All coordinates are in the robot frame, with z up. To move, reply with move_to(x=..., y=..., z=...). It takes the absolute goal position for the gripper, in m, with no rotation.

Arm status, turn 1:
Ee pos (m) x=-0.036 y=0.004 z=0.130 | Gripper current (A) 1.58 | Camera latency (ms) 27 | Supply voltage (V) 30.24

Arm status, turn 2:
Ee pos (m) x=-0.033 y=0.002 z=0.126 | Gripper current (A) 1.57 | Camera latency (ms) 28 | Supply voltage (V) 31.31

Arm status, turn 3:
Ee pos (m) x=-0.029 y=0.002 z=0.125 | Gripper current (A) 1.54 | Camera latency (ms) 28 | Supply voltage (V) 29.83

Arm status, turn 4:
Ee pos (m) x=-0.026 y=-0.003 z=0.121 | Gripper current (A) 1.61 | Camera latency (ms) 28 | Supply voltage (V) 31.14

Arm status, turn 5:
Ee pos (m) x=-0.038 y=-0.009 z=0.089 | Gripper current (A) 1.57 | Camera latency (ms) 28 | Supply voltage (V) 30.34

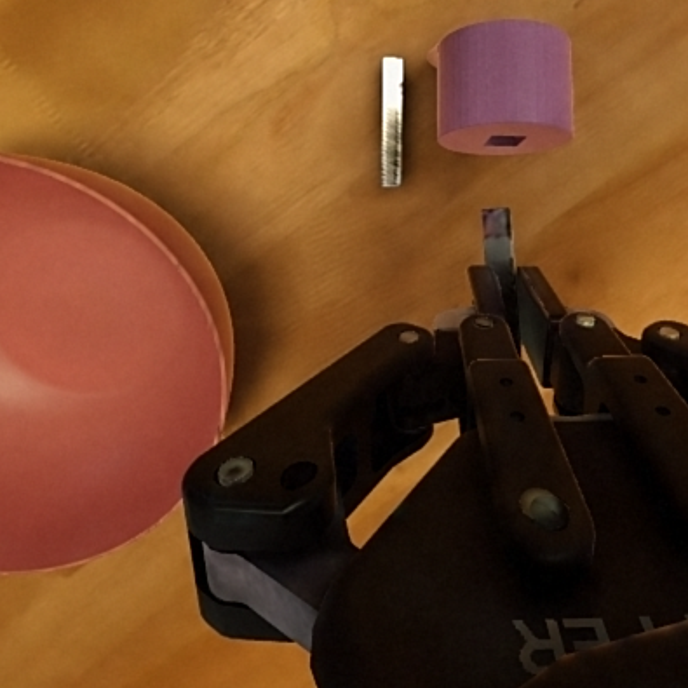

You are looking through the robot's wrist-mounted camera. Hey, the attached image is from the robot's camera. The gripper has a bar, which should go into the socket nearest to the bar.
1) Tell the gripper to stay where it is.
move_to(x=-0.038, y=-0.009, z=0.089)
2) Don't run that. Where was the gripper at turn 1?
x=-0.036 y=0.004 z=0.130
